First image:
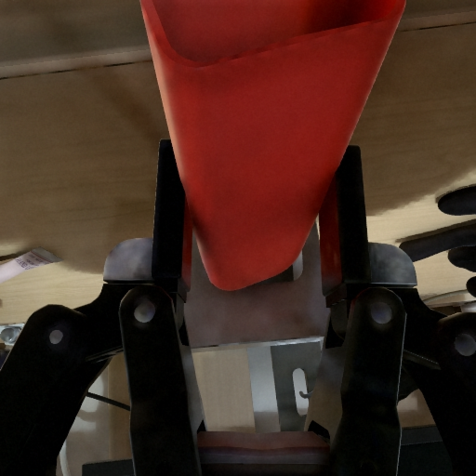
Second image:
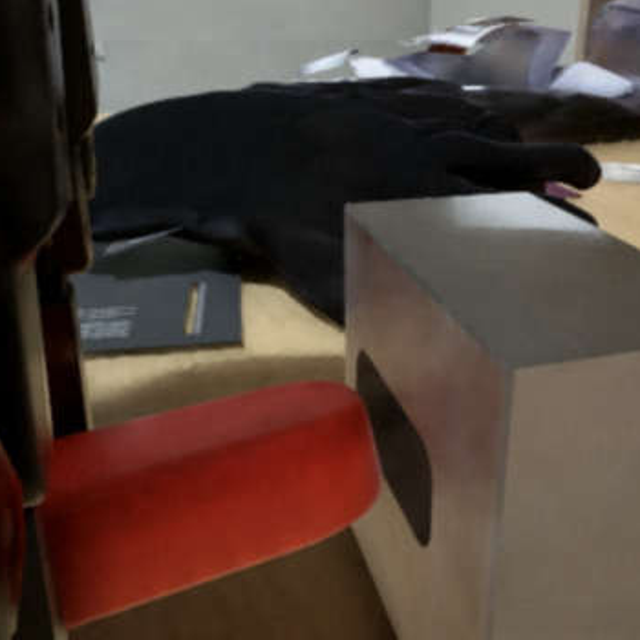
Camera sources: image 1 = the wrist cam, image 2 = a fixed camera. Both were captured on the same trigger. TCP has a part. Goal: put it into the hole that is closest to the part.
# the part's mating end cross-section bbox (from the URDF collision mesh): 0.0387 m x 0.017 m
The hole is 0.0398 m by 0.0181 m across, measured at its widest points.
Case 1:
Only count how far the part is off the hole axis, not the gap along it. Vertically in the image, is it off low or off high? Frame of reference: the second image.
High

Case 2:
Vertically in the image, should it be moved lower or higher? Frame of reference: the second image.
Lower

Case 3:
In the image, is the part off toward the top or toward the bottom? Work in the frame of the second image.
Top

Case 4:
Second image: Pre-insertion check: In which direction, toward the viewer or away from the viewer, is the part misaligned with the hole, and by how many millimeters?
Toward the viewer, 4 mm

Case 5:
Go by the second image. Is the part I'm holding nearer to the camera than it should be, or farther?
It's nearer than it should be.

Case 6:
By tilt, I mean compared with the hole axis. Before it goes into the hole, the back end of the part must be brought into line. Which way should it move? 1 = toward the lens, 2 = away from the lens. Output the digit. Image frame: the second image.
1

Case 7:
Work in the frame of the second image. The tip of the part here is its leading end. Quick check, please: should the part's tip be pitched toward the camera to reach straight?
No

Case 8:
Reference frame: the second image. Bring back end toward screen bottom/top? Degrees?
Toward screen top, 7°

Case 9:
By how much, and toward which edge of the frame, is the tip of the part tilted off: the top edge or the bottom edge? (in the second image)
7° toward the top edge
